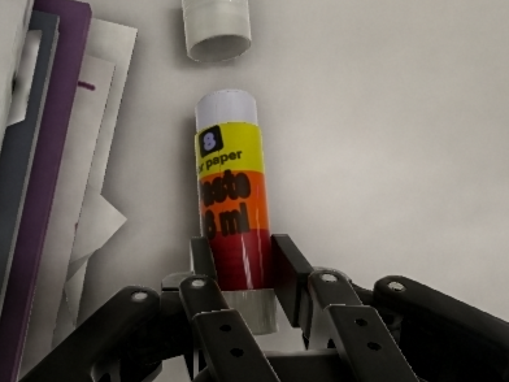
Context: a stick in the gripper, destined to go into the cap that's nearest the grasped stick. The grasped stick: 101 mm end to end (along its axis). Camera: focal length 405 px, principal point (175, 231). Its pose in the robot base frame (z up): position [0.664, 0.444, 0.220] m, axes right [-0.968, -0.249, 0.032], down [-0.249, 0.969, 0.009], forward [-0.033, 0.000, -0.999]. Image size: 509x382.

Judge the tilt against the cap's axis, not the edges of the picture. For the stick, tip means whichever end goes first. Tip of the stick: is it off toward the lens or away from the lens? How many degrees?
Away from the lens, 8°
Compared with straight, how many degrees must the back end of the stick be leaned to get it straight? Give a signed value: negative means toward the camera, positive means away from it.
+8°
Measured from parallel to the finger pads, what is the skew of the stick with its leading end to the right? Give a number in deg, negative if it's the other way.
-1
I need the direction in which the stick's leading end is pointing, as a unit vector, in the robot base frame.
[0.30, -0.94, -0.14]
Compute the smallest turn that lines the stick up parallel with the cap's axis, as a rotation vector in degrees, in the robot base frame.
[-8, -3, 2]
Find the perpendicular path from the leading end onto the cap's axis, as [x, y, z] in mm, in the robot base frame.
[0.1, 0.0, -1.7]
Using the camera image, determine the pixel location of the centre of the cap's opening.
(219, 49)
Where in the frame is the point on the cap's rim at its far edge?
(220, 61)
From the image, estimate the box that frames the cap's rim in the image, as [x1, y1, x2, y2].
[189, 34, 249, 61]
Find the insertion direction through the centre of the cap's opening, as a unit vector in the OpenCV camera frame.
[-0.10, -1.00, -0.01]
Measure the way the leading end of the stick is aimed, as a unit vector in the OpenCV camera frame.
[-0.06, -0.99, 0.13]
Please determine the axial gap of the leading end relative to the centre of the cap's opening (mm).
24
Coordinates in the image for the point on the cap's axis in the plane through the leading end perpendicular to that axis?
(224, 102)
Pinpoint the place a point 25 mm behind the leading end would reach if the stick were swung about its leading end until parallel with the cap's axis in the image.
(230, 156)
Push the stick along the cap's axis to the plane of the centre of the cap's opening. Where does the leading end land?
(219, 47)
